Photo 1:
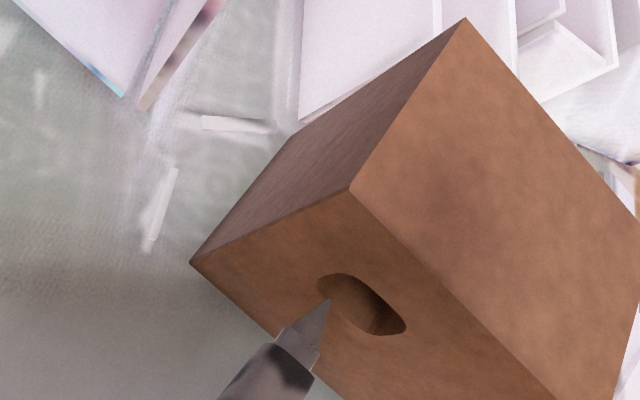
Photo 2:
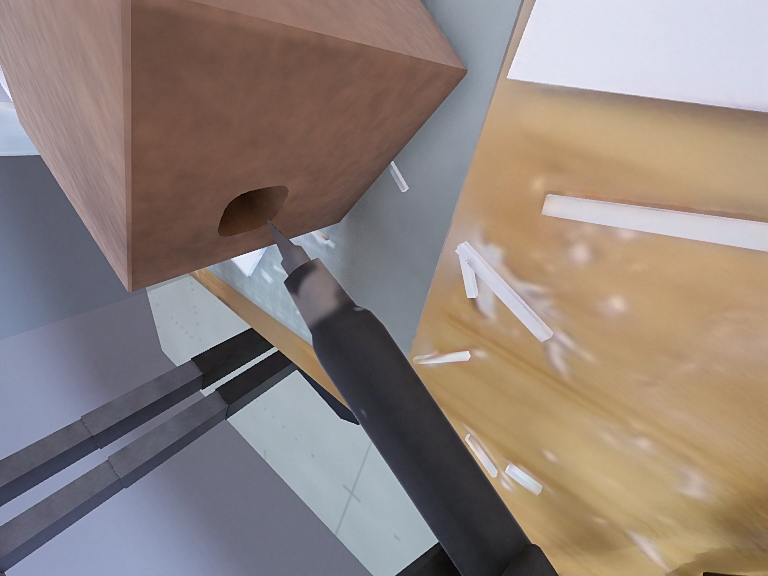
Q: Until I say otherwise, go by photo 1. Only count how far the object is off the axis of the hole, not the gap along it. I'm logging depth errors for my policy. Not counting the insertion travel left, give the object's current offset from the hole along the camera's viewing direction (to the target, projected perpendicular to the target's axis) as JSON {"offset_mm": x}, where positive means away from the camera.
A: {"offset_mm": 3}
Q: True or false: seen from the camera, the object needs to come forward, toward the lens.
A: True
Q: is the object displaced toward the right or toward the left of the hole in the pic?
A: toward the left
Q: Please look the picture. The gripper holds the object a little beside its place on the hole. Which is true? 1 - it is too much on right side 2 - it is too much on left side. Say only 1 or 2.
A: 2
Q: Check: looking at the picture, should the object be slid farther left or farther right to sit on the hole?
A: Farther right
